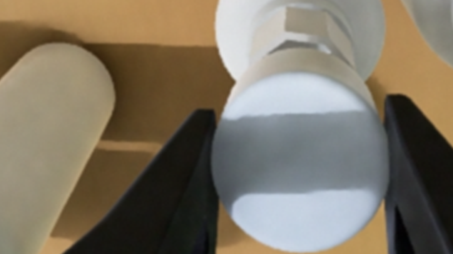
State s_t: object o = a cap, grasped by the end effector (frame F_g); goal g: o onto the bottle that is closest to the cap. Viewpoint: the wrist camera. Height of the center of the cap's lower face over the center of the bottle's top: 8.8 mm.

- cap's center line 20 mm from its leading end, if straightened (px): (301, 189)
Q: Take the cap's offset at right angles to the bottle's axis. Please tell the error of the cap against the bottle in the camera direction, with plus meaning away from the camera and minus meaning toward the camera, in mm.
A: +3.0 mm
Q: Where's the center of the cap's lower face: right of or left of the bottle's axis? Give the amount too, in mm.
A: left, 0.1 mm
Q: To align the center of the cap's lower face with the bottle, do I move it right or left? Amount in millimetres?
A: right, 0.1 mm
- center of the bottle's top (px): (300, 85)
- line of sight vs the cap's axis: 13°
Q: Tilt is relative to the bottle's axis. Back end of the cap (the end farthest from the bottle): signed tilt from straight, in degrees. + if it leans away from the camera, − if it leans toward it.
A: -13°
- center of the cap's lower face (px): (300, 124)
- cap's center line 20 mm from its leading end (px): (300, 157)
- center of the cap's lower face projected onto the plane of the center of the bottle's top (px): (300, 101)
